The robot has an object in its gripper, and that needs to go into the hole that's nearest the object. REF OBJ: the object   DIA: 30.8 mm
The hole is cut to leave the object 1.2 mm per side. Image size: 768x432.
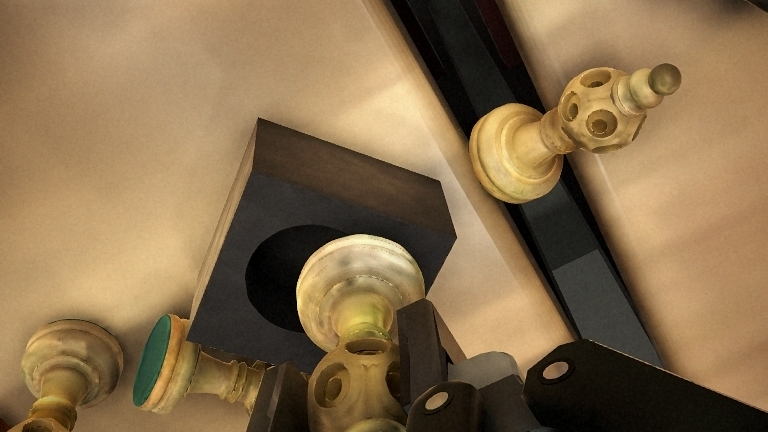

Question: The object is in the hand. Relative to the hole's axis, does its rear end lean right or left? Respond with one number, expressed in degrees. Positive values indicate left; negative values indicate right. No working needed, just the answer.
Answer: +1

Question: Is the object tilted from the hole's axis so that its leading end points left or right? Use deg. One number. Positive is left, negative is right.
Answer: -1

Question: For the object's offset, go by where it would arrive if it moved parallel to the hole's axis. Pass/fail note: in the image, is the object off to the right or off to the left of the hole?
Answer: Off to the right

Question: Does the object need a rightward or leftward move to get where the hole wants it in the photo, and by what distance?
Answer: Leftward, 12.4 mm

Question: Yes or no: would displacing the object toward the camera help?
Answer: No

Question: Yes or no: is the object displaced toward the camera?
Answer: Yes
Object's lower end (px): [360, 289]
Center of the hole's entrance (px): [310, 280]
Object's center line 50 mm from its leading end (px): [369, 421]
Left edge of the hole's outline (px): [244, 284]
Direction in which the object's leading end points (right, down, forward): [-0.06, -0.42, 0.91]
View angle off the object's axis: 30°
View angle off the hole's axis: 34°
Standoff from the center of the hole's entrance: 12.2 mm
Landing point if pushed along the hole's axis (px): [358, 262]
